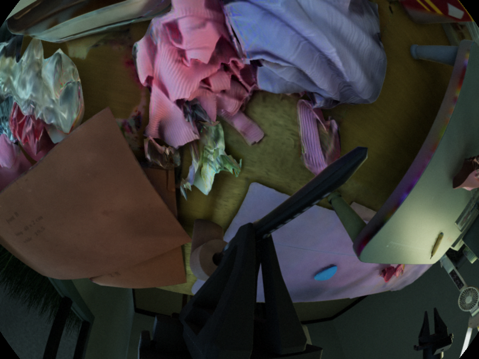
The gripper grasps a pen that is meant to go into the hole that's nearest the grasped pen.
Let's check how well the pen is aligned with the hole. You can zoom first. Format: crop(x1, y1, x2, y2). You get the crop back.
crop(160, 220, 260, 320)
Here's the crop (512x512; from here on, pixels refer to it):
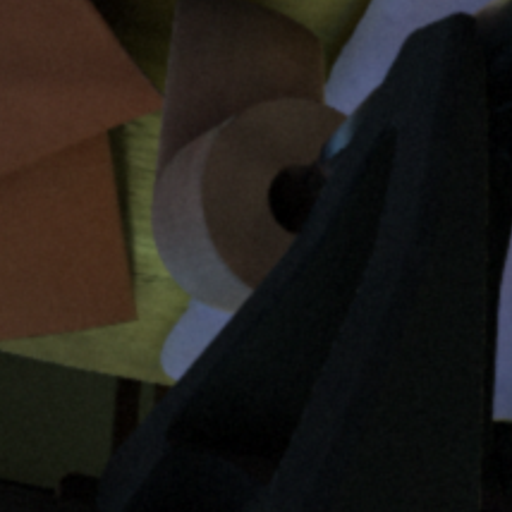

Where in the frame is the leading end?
[317, 178]

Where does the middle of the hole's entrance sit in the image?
[303, 200]

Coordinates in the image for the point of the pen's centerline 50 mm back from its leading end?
[465, 84]

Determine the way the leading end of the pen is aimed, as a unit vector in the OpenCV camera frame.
[-0.46, 0.55, 0.69]

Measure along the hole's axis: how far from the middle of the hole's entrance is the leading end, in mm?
2.5 mm

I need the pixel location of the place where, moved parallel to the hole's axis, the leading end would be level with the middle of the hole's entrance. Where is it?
[310, 180]

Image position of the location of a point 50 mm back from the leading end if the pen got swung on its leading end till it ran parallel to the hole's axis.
[479, 111]

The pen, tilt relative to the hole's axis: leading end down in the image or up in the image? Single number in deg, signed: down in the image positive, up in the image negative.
+5

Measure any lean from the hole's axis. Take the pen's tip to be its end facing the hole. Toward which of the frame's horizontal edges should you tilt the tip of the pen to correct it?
Toward the top edge

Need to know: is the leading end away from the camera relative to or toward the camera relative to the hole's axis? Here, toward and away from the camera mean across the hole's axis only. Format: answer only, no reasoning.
away

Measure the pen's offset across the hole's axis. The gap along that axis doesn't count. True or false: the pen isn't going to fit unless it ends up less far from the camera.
True

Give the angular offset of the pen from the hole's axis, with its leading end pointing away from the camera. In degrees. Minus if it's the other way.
0
